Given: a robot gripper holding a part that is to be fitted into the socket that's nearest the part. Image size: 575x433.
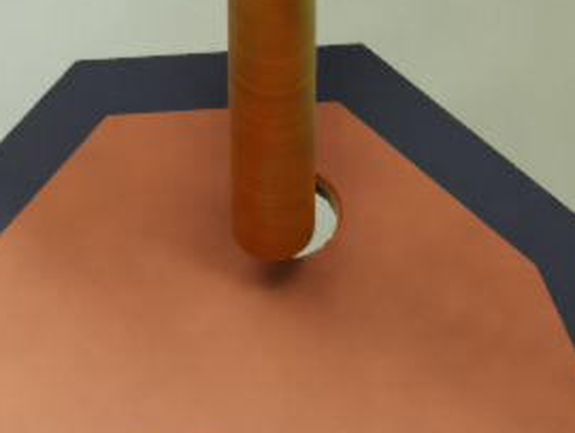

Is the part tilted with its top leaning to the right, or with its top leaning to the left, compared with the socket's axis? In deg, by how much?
right, 1.2 degrees

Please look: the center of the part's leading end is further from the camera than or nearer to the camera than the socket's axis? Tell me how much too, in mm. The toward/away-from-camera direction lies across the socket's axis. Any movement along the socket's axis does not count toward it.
nearer, 5.0 mm

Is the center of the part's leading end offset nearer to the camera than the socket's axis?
yes

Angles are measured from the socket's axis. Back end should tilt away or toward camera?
toward

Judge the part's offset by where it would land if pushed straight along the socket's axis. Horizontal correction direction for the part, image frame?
right

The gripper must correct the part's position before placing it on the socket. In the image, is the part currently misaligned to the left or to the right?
To the left
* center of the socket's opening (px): (288, 213)
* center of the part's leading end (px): (272, 235)
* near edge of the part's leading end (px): (274, 270)
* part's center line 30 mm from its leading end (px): (272, 43)
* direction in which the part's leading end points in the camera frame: [0.02, 0.59, 0.80]
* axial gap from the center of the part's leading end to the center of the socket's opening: 3.7 mm
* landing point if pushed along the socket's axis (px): (273, 257)
